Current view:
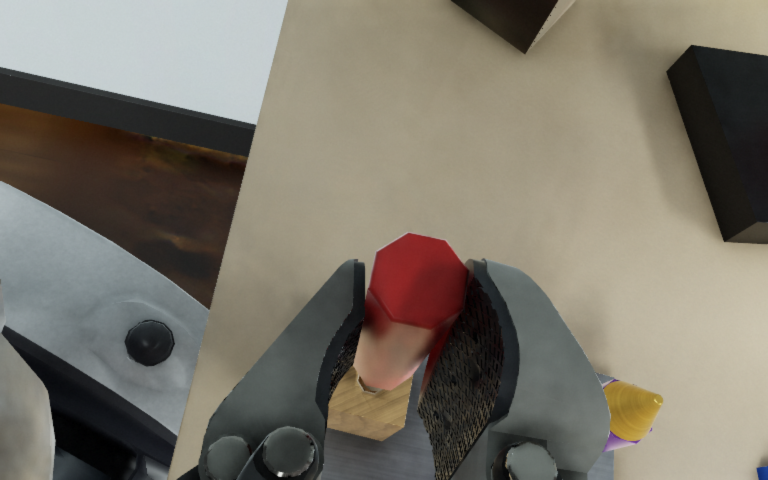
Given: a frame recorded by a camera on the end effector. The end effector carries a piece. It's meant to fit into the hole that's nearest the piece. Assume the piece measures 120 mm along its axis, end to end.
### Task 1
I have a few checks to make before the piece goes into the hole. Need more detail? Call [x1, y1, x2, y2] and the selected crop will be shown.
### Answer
[310, 330, 410, 430]
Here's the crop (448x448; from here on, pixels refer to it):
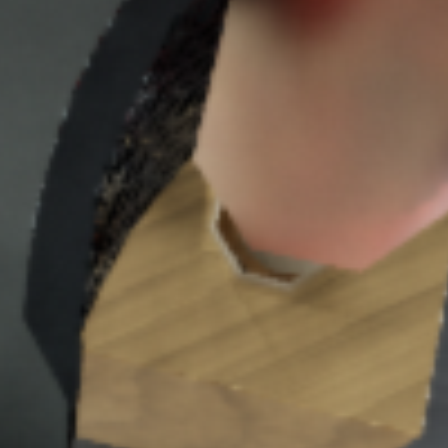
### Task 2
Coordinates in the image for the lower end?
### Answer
[289, 221]
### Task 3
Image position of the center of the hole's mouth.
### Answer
[282, 213]
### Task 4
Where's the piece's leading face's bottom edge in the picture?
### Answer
[288, 274]
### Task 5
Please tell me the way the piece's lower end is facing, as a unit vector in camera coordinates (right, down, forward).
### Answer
[-0.08, 0.37, 0.93]
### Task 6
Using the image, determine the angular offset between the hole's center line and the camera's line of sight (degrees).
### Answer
19 degrees
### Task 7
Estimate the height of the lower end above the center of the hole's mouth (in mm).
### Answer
5.0 mm
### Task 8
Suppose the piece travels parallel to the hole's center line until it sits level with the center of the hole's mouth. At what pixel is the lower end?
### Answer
[276, 235]
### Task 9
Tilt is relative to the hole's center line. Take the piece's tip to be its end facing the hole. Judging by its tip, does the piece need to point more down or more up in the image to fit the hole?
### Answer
down
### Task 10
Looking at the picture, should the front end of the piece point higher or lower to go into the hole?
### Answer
lower
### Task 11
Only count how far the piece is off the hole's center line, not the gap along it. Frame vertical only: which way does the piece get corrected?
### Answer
Toward the top
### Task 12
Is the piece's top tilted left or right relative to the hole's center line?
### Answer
left
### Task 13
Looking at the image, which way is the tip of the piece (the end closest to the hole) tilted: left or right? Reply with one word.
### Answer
right
